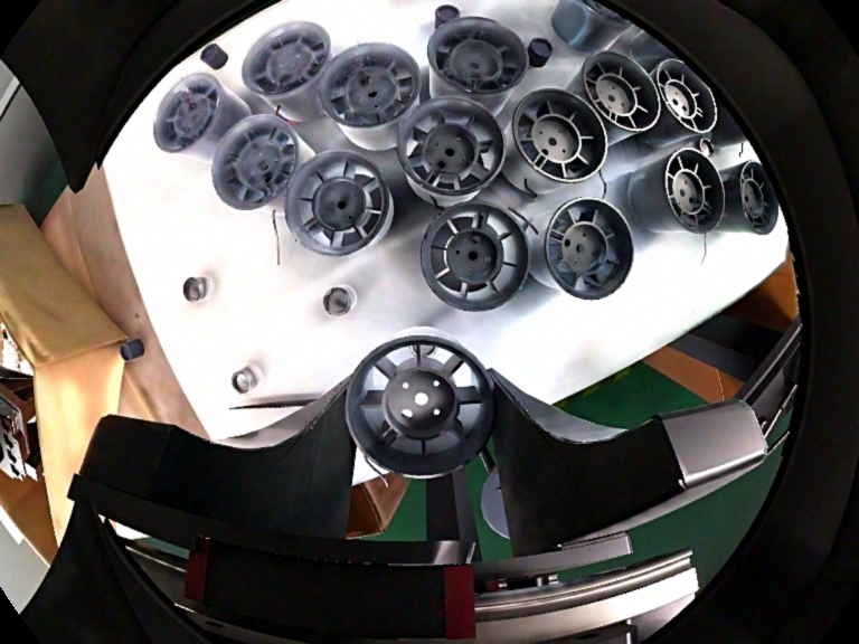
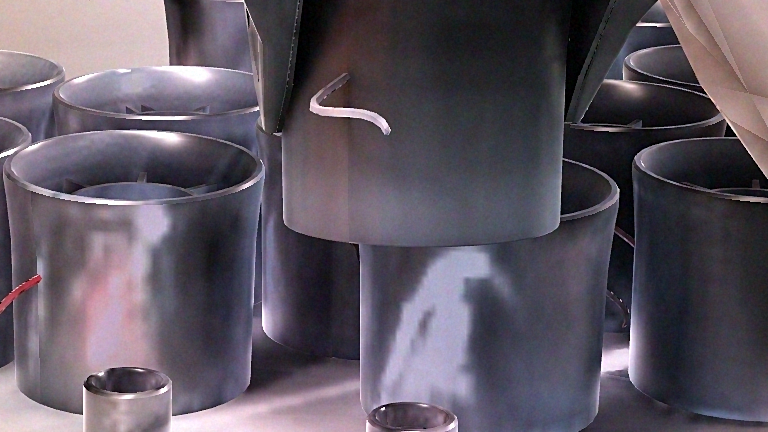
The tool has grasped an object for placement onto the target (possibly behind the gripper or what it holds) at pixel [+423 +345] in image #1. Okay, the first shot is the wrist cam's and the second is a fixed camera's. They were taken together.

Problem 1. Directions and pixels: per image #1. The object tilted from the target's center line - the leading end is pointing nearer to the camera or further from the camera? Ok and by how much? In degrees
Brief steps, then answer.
Leading end at (422, 378)
50 mm back along its center line: (420, 412)
If it were straight, that would be at (420, 425)
The difference has a component of 12.6 px nearer to the camera
At about 2.4 px/mm, that's 12.6 / 2.4 = 5.2 mm
Its tail end leans asin(5.2 / 50) = 6° that way, so its leading end points further from the camera
Answer: Further, 6°
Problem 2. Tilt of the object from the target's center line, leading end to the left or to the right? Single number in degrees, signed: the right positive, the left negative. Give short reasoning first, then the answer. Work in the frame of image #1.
Leading end at (422, 378)
50 mm back along its center line: (420, 412)
If it were straight, that would be at (420, 425)
The difference has a component of 0.4 px to the left
At about 2.75 px/mm, that's 0.4 / 2.75 = 0.1 mm
Its tail end leans asin(0.1 / 50) = 0° that way
Answer: 0
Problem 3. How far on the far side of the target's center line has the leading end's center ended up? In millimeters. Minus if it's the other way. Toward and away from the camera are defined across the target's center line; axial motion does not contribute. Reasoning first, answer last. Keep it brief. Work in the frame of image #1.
Image #1: leading end at (422, 378), target at (423, 345)
Image #2: leading end at (421, 221), target at (411, 416)
Let g be the gap along the axis, d the offset away from image #1's camera, and s the offset to the right in image #1
s ≈ -0.5 mm
In image #1 it looks 16.4 mm out along the axis: 0.26 g + 0.96 d = 16.4
In image #2 it looks 36.7 mm out along the axis: 0.94 g - 0.34 d + 0.07 s = 36.7
Solving: g = 41.2 mm, d = 5.9 mm
Answer: 5.9
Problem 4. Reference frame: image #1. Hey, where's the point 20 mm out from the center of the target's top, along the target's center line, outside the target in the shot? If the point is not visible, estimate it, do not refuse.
(423, 354)
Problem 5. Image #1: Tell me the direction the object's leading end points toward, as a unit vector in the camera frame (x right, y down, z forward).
[-0.01, -0.09, 1.00]
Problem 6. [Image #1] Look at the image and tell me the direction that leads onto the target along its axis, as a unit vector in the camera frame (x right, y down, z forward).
[-0.01, -0.20, 0.98]
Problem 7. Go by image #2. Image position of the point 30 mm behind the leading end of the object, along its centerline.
(423, 63)
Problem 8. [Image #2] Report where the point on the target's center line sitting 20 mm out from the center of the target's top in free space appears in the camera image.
(415, 319)
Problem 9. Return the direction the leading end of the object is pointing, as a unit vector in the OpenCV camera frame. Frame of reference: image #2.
[-0.01, 0.98, 0.18]
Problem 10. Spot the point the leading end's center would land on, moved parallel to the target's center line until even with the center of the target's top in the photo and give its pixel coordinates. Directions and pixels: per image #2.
(414, 426)
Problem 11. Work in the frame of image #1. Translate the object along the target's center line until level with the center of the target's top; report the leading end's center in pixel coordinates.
(422, 354)
